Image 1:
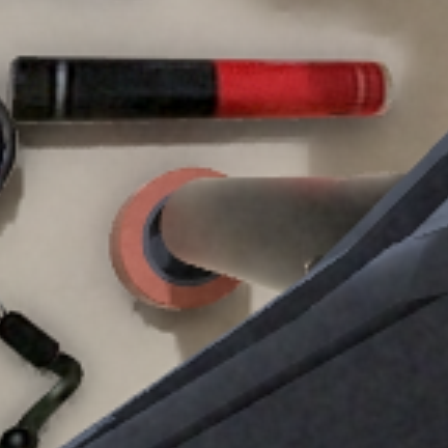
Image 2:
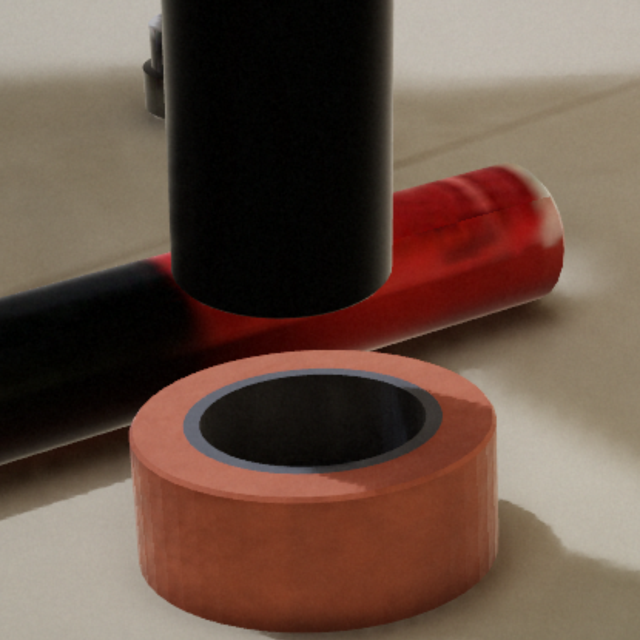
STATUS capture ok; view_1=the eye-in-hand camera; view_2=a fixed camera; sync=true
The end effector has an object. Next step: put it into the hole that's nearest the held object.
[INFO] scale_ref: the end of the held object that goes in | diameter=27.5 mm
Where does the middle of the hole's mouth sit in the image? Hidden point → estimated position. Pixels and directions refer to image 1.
(192, 236)

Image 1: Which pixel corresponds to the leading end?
(204, 220)

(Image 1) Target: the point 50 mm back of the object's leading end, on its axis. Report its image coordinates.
(246, 227)

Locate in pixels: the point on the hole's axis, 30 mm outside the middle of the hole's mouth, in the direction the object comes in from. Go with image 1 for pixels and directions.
(216, 230)

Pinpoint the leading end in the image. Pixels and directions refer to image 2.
(281, 269)

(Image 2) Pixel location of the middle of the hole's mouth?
(312, 418)

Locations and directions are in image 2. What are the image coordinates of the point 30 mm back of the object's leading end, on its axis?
(278, 45)

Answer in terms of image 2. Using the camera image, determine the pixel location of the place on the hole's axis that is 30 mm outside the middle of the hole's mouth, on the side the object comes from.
(302, 195)

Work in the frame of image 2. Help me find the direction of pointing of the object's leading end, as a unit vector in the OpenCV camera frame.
[-0.01, 0.88, 0.48]

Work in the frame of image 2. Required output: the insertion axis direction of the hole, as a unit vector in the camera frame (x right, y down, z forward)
[0.03, 0.92, 0.38]

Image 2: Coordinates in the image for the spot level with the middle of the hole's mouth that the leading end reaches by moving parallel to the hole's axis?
(289, 411)

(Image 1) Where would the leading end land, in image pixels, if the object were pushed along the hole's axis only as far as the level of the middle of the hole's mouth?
(189, 225)

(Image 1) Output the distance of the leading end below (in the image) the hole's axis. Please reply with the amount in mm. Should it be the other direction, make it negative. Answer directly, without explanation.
-4

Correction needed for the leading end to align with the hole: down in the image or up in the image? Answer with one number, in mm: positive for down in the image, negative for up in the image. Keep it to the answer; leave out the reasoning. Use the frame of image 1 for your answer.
4

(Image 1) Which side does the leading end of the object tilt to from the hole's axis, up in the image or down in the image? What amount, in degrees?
up, 6 degrees

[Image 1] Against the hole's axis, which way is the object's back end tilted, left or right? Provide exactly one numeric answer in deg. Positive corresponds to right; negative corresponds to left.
-1

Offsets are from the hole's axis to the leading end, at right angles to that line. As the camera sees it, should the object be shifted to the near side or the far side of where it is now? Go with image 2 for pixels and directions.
the near side
